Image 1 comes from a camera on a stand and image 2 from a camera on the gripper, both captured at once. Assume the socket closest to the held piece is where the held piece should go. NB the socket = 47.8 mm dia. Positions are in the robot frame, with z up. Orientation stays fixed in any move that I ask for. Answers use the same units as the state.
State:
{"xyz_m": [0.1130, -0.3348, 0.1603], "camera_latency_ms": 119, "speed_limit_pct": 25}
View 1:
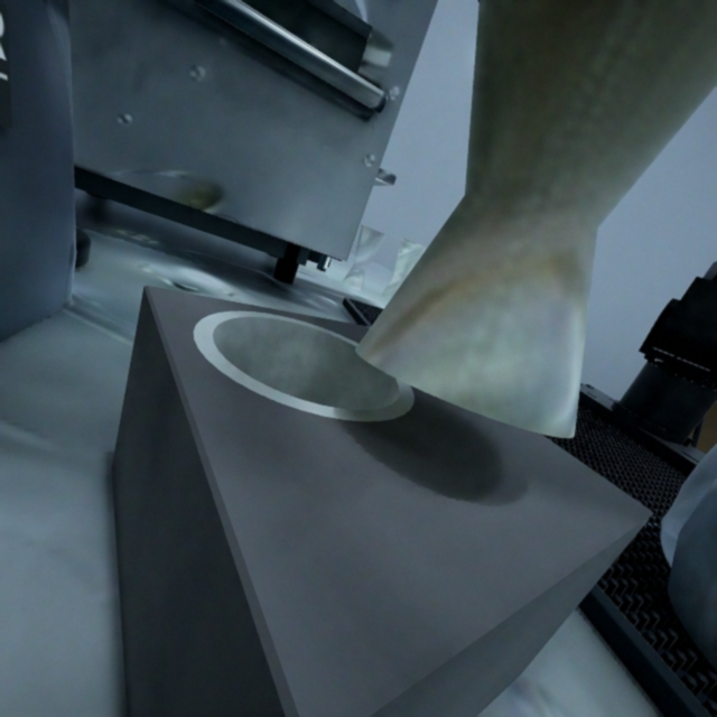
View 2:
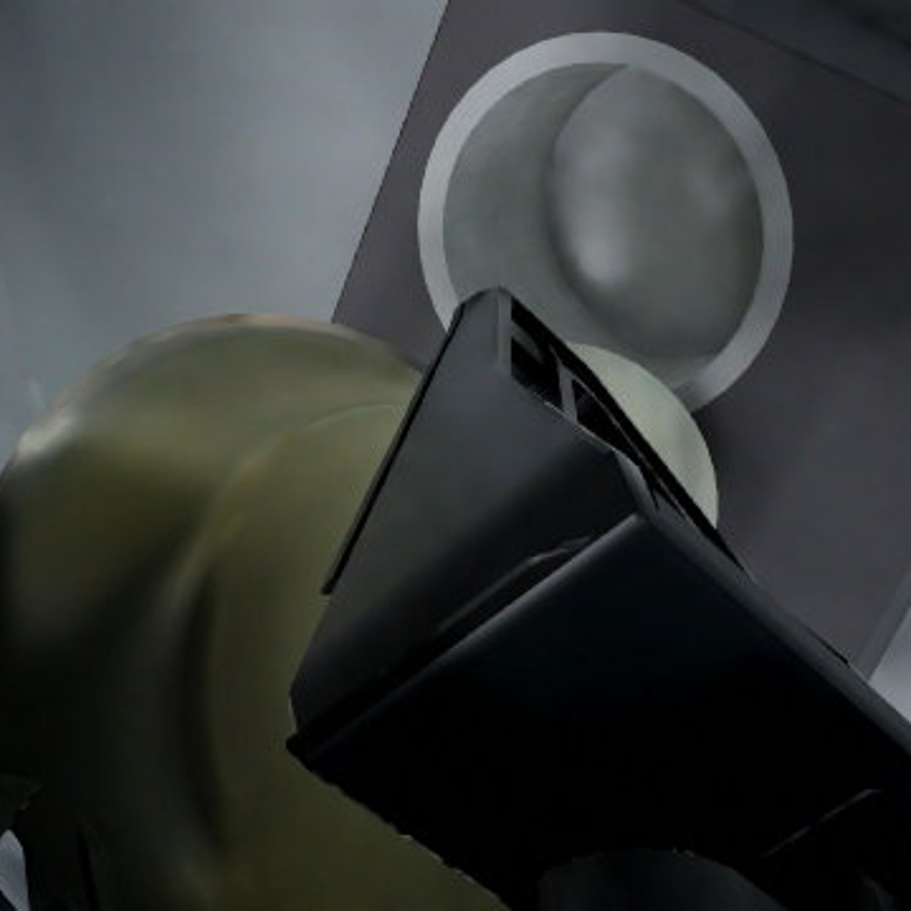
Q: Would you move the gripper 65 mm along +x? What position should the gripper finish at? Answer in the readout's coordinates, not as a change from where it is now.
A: [0.1780, -0.3348, 0.1603]
